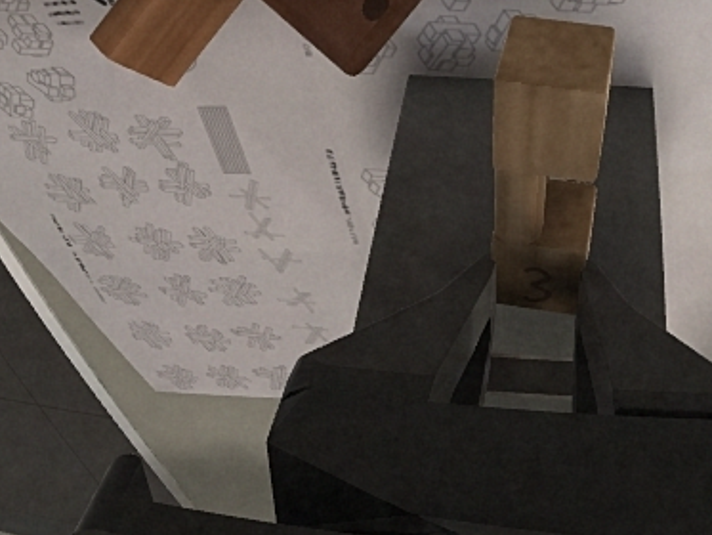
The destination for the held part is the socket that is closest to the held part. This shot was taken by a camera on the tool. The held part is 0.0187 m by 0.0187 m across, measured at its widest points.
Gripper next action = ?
Turn the held part 6 deg counterclockwise, as seen from its rear end. Then push it straight in.
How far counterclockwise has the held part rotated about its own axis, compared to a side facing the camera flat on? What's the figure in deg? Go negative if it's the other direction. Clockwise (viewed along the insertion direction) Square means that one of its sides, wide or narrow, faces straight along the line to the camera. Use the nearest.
-5
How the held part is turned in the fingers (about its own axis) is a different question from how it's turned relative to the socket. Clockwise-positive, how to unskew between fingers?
-5°
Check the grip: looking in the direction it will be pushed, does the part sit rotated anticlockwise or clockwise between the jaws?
It sits rotated clockwise between the jaws.
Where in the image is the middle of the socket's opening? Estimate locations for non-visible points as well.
(536,315)
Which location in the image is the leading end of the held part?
(540,276)
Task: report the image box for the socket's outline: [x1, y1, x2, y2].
[485, 275, 584, 357]
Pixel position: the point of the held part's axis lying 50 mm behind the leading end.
(553,103)
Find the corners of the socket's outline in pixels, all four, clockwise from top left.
(492,275), (584,280), (582,357), (485,351)
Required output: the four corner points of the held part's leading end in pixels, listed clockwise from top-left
(505,237), (589,249), (578,318), (489,305)
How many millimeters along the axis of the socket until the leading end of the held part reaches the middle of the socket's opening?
15 mm
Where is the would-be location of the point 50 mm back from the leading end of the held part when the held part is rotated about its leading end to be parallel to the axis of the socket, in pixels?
(551,103)
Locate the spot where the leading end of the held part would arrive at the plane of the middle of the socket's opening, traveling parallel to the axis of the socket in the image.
(538,317)
